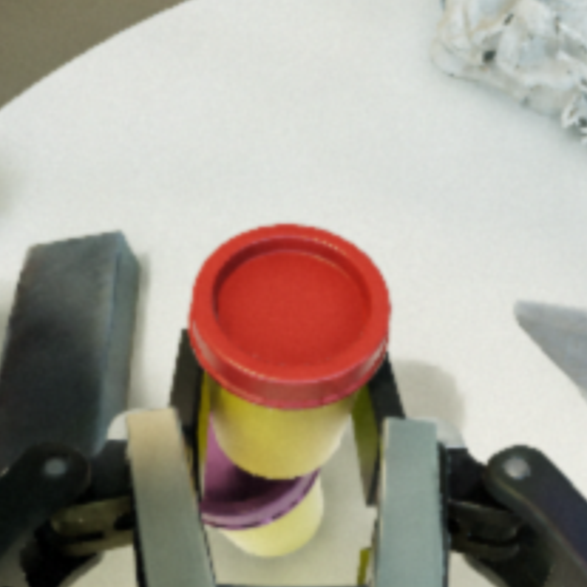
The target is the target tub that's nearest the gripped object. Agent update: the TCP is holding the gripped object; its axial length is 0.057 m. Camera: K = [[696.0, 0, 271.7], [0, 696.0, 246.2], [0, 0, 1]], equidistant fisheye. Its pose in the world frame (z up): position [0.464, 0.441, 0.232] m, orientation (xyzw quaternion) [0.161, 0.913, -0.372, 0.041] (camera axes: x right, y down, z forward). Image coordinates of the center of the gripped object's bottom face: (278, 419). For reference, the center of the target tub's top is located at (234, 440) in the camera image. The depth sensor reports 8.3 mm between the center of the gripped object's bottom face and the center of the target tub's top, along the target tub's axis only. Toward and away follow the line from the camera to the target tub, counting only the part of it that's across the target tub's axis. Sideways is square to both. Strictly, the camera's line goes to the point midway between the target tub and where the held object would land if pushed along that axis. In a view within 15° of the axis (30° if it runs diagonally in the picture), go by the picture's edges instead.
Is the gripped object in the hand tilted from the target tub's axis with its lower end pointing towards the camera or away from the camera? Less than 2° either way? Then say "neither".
away
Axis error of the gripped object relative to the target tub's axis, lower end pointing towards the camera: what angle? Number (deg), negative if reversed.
-7
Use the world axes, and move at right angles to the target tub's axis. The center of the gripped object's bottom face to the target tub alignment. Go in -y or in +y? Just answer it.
-y
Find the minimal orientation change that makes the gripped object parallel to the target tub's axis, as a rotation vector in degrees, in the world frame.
[5, 13, 0]
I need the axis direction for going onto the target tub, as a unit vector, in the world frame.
[0.00, 0.00, -1.00]
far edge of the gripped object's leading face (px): (254, 367)
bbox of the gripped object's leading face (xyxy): [212, 364, 343, 480]
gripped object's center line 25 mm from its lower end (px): (283, 374)
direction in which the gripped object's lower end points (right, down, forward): [-0.04, 0.66, 0.75]
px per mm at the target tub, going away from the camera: 3.0
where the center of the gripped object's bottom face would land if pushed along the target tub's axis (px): (283, 433)
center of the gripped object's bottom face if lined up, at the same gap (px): (227, 427)
